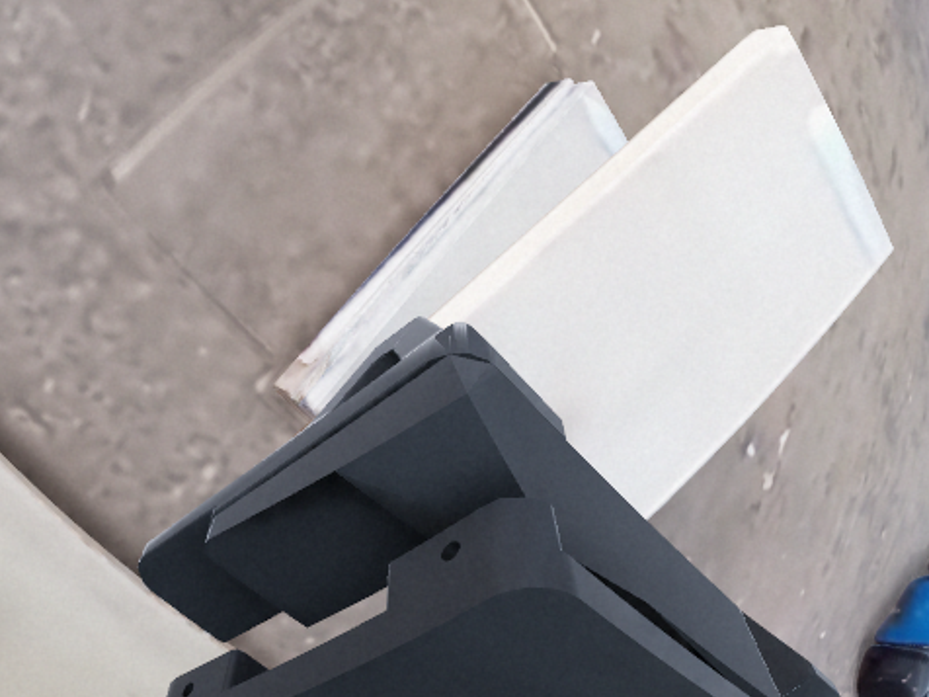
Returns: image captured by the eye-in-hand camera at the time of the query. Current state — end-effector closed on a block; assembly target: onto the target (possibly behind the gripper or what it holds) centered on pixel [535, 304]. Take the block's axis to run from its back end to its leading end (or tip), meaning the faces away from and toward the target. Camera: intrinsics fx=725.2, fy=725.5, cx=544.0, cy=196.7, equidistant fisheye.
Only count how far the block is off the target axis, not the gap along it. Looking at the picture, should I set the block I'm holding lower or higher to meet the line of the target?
higher

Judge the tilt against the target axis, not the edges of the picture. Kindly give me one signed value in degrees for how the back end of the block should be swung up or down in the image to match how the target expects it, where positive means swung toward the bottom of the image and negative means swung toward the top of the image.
-10°

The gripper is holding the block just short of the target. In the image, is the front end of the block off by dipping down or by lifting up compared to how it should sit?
up

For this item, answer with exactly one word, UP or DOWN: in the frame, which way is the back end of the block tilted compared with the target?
DOWN

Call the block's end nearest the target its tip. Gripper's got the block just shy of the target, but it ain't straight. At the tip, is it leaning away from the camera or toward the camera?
Away

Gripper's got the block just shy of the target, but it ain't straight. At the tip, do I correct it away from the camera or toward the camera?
Toward

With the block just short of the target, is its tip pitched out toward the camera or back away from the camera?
Back away from the camera

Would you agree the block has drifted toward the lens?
Yes

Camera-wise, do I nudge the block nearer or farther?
farther
